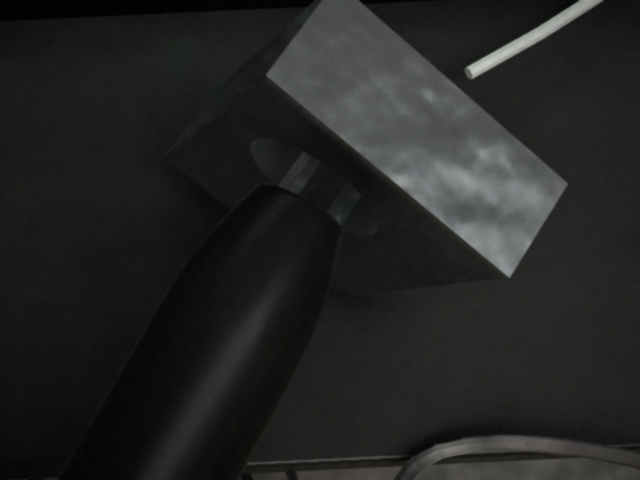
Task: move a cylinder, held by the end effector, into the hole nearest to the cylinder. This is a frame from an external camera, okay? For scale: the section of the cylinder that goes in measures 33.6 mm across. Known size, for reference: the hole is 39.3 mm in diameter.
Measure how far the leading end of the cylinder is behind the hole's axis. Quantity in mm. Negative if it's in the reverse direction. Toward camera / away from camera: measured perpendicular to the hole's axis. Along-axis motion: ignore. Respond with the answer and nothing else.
0
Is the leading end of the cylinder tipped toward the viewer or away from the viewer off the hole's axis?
toward
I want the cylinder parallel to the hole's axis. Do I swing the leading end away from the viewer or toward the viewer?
away
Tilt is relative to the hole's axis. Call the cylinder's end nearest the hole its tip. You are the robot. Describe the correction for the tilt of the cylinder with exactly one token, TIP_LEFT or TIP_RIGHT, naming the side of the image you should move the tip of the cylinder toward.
TIP_RIGHT
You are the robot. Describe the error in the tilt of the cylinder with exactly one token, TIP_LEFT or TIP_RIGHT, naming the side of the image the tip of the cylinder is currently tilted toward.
TIP_LEFT
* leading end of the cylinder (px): [302, 204]
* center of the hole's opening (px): [313, 188]
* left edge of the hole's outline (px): [251, 143]
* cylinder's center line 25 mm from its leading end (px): [254, 288]
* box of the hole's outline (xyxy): [251, 138, 377, 234]
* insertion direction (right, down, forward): [0.55, -0.79, 0.28]
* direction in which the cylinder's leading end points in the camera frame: [0.48, -0.86, 0.14]
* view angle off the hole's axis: 72 degrees
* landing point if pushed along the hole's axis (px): [313, 188]
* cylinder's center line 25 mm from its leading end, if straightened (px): [247, 281]
